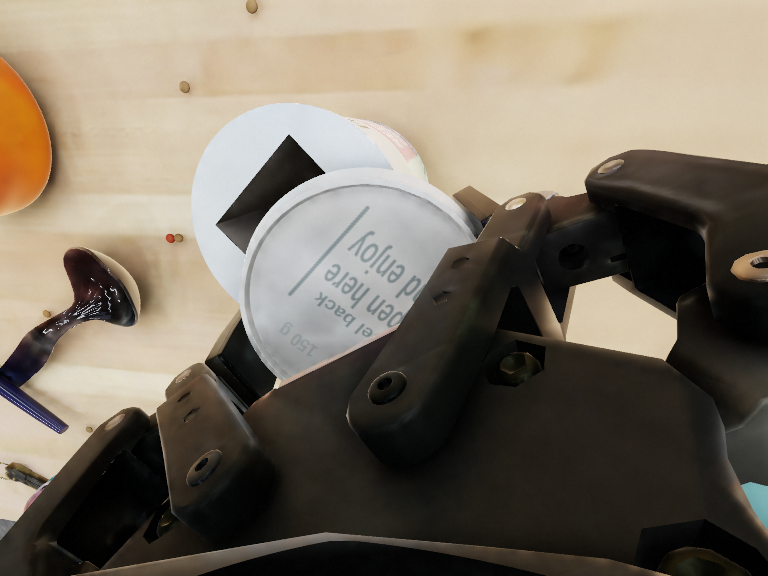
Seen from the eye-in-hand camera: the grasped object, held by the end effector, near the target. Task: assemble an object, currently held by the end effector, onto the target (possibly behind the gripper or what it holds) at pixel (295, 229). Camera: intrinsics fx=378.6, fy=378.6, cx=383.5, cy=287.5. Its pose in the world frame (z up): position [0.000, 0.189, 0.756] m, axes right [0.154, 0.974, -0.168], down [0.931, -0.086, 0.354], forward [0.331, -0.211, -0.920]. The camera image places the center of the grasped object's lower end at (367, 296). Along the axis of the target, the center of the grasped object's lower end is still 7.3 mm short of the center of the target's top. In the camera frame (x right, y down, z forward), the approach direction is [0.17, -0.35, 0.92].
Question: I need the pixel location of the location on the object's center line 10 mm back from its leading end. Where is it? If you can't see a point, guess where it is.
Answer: (366, 309)
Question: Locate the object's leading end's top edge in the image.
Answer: (365, 167)
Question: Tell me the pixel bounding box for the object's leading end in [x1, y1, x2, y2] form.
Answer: [243, 167, 490, 398]
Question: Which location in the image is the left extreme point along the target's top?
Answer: (190, 225)
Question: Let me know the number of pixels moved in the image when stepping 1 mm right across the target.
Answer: 2.9
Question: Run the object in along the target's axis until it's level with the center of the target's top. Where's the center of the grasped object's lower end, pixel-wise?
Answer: (372, 288)
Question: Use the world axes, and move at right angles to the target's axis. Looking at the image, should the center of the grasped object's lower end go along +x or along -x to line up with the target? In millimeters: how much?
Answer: -x, 23.0 mm
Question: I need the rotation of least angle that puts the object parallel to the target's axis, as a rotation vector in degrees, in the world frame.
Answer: [10, -2, 0]
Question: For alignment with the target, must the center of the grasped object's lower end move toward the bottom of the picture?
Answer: No
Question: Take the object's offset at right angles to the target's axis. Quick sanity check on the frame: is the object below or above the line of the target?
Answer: Below
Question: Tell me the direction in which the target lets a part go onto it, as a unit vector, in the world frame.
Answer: [0.00, 0.00, -1.00]
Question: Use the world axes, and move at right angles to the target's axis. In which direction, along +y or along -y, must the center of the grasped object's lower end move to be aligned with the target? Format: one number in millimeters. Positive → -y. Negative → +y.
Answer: 22.4
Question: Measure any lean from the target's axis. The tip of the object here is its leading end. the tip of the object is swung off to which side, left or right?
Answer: left
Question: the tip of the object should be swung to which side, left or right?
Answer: right
